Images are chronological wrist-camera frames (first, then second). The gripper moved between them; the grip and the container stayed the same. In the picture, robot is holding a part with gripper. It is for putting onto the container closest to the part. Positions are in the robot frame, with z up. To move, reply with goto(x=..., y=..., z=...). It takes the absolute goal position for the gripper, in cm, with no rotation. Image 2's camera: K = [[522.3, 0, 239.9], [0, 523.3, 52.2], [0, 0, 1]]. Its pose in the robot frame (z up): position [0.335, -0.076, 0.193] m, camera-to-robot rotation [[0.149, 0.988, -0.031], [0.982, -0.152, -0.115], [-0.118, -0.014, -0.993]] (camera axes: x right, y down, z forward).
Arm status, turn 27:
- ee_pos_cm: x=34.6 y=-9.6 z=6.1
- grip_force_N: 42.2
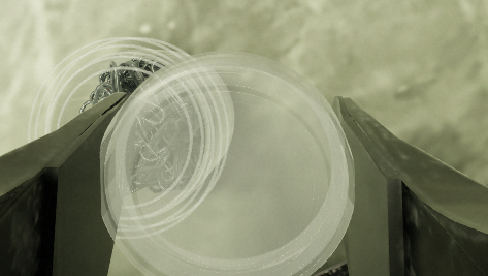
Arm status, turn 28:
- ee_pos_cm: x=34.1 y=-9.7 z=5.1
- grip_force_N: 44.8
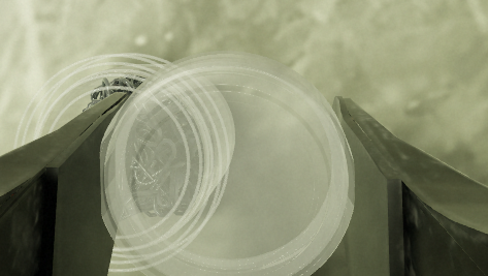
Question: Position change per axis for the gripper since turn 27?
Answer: x=-0.5 y=-0.1 z=-1.0
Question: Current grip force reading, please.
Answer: 44.8 N
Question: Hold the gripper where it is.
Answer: goto(x=34.1, y=-9.7, z=5.1)
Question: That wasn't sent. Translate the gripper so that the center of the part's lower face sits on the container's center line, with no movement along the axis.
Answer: goto(x=33.8, y=-12.9, z=5.1)
